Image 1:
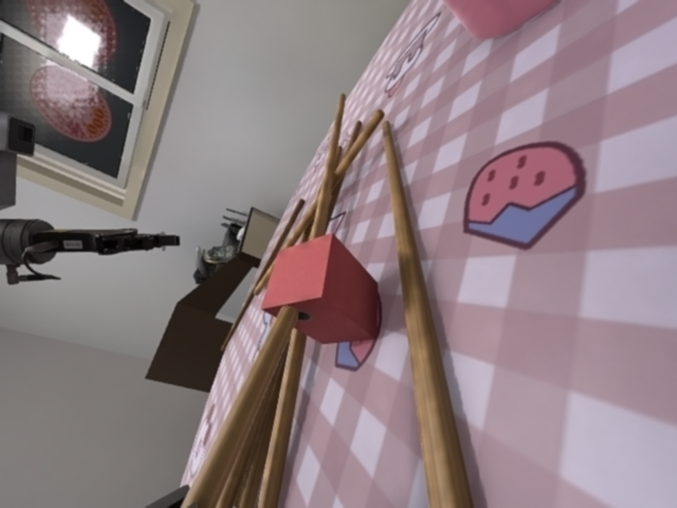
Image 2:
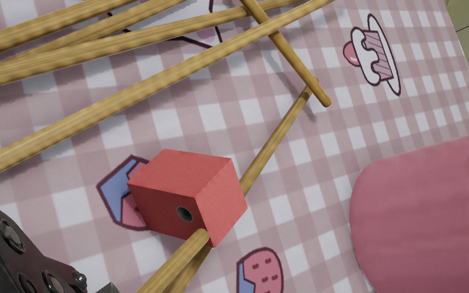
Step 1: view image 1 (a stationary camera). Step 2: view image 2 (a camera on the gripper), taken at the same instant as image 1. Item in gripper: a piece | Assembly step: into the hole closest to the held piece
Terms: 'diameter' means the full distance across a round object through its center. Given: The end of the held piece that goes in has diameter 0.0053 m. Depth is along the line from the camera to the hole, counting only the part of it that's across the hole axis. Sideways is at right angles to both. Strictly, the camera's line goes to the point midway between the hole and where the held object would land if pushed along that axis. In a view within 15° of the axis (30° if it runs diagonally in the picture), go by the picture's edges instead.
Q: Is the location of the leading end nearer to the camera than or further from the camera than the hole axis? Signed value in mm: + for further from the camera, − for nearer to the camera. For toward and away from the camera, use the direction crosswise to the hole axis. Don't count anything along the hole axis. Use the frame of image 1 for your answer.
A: -9

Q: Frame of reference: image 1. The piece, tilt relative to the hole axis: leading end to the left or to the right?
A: right

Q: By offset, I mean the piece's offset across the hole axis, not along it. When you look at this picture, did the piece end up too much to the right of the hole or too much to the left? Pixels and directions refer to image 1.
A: left
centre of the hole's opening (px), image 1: (300, 316)
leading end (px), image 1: (291, 308)
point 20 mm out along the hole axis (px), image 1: (285, 387)
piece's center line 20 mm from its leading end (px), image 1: (255, 386)
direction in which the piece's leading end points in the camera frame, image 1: [0.31, -0.76, 0.58]
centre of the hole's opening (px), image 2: (184, 214)
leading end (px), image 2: (204, 233)
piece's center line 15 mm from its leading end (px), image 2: (179, 259)
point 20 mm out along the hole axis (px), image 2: (147, 254)
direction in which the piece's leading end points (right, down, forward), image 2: [0.48, -0.43, 0.77]
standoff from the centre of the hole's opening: 2 mm
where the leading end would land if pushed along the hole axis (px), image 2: (208, 229)
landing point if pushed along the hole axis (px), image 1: (293, 301)
